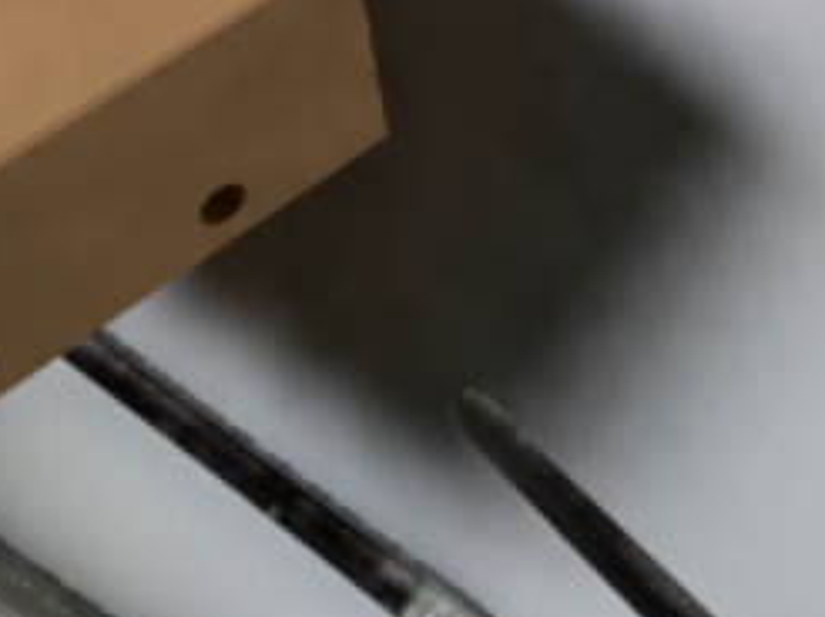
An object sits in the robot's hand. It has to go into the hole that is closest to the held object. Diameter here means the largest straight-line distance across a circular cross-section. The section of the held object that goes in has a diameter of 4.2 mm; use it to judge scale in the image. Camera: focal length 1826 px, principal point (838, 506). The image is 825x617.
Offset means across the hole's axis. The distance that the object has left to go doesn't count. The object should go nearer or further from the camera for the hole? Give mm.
Further, 9.2 mm.

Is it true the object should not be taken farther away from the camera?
No

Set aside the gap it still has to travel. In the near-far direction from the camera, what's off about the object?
It's too near the camera.

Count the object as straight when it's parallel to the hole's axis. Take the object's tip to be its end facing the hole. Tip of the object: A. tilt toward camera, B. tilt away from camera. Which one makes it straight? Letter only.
A
